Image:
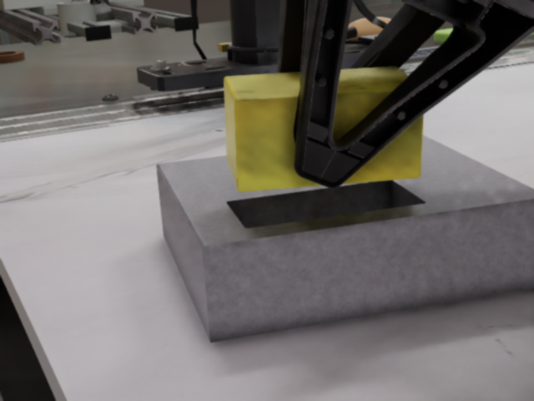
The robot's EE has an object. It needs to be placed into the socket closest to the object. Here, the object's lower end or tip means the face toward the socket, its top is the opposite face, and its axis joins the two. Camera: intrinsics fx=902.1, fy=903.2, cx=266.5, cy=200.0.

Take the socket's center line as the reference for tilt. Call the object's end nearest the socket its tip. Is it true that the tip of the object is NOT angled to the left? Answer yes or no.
no

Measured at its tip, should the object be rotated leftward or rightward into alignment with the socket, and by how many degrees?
Rightward, 3°

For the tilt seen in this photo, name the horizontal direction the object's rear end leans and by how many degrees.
Right, 3°

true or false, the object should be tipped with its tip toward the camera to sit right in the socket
true

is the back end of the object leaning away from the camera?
no

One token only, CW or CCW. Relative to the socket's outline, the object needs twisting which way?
CCW

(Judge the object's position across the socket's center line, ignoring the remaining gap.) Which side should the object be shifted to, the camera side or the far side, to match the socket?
The camera side, 2.4 mm.

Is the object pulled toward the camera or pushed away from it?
pushed

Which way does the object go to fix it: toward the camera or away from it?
Toward the camera, 2.4 mm.
